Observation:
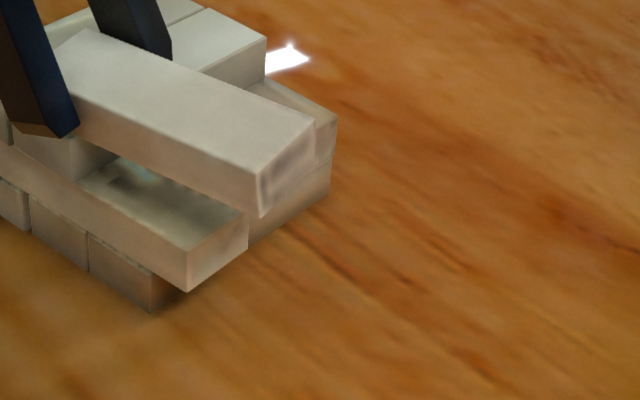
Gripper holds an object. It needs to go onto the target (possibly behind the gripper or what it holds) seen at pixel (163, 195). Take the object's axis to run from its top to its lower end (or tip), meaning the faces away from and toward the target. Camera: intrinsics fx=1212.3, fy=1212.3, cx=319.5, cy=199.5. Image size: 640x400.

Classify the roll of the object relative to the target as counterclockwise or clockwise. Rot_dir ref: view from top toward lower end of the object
counterclockwise
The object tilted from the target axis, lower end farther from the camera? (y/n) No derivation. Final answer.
yes
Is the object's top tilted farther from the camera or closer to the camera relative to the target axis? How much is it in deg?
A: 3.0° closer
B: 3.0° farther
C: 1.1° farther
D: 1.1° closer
A
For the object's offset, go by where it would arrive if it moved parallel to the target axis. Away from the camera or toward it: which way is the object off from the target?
away
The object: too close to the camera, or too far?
Too far
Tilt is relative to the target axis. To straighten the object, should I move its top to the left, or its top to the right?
Top to the right
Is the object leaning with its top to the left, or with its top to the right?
Top to the left
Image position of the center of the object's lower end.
[171, 140]
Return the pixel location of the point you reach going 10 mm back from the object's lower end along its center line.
[166, 108]
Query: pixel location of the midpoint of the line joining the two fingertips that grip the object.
[96, 91]
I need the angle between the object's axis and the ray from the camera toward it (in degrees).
51.8°
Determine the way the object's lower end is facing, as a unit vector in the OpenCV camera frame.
[0.05, 0.74, 0.67]
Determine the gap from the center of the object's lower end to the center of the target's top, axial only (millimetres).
17.3 mm
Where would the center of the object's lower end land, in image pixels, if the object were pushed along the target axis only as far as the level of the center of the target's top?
[171, 193]
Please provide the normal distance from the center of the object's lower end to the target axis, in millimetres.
2.2 mm
